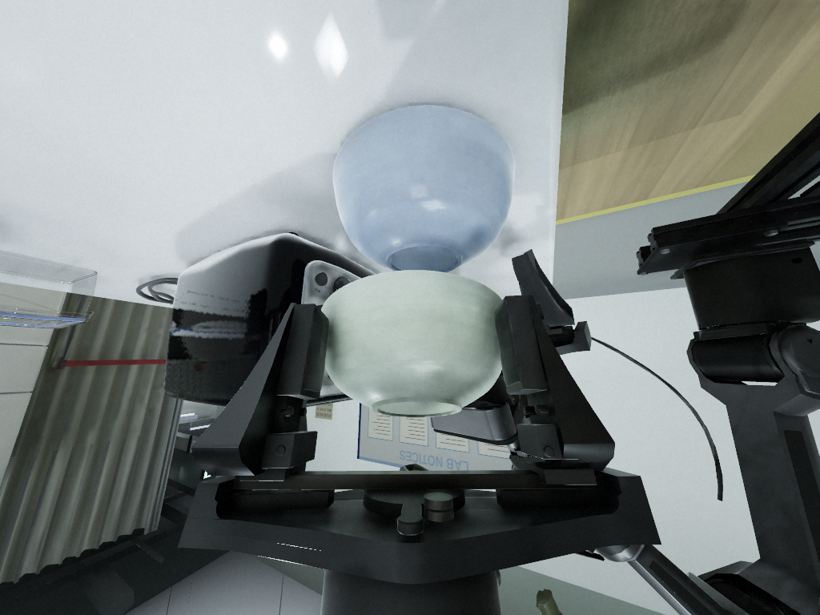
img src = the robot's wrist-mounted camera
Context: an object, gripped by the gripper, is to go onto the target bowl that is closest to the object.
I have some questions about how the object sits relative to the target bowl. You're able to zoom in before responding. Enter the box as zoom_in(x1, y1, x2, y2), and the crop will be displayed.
zoom_in(240, 170, 570, 500)
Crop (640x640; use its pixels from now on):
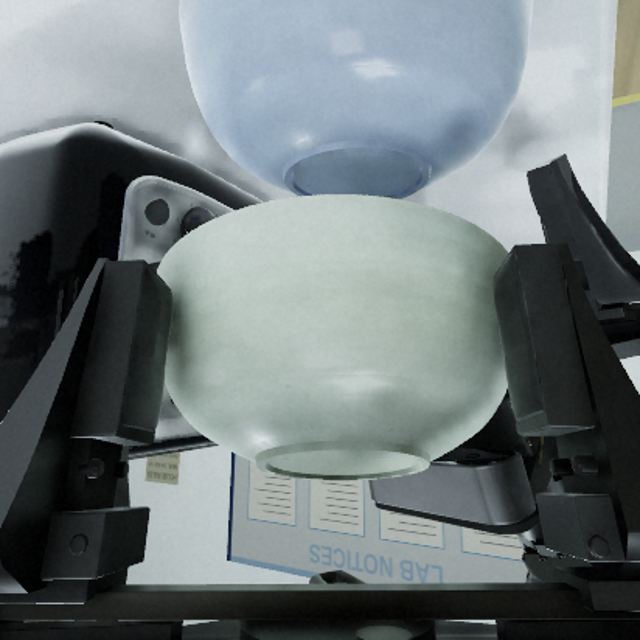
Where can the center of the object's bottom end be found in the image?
(337, 307)
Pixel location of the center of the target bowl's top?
(356, 181)
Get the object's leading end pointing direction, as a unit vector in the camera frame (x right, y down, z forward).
[-0.01, -0.84, 0.54]
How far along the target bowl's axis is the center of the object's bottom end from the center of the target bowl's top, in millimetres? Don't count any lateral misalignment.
45 mm
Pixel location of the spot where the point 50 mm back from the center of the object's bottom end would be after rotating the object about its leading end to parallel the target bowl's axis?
(338, 447)
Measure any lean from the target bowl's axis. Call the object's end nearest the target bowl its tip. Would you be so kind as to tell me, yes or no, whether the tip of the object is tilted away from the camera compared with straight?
Yes
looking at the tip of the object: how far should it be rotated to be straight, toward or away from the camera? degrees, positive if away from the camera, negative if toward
-19°
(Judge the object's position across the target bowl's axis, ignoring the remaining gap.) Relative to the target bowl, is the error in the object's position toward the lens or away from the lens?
Away from the lens
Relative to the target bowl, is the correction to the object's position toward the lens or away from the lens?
Toward the lens
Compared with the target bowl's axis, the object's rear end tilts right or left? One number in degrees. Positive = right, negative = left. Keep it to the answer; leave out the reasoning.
+1
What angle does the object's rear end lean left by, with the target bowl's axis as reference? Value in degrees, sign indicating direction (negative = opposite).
-1
